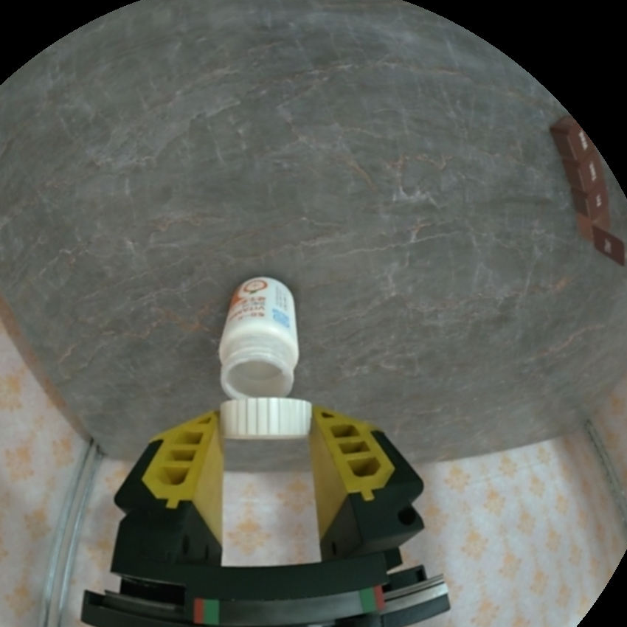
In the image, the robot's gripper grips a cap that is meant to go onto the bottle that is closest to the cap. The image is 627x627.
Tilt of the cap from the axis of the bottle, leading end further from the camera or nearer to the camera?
Nearer
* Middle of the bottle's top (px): (256, 384)
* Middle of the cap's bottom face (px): (266, 405)
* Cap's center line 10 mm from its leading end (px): (266, 427)
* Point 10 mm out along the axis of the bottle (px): (255, 400)
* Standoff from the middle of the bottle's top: 13 mm
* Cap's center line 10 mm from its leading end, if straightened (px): (265, 423)
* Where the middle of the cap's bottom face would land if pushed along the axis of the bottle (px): (266, 385)
